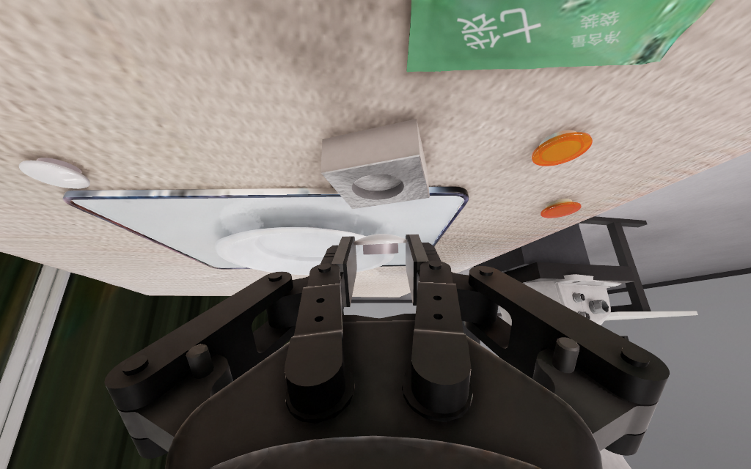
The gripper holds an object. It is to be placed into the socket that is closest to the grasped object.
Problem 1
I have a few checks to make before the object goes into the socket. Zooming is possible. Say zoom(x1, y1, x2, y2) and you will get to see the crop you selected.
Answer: zoom(320, 150, 440, 270)
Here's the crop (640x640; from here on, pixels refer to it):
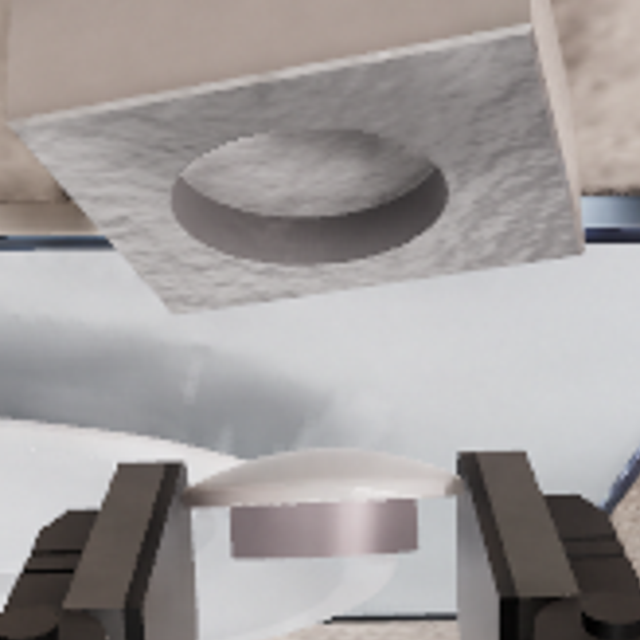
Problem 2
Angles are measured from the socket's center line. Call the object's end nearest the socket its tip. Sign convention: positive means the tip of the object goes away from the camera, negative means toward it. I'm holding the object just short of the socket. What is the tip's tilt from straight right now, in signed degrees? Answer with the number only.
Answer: -17
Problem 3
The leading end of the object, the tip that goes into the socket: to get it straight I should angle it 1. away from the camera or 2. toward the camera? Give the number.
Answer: 1
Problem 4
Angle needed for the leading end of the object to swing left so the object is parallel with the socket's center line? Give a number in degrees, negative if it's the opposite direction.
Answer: -1
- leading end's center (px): (320, 448)
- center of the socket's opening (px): (309, 202)
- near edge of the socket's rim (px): (306, 127)
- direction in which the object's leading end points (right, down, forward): [-0.05, -1.00, 0.04]
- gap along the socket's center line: 29 mm
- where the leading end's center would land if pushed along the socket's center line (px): (312, 199)
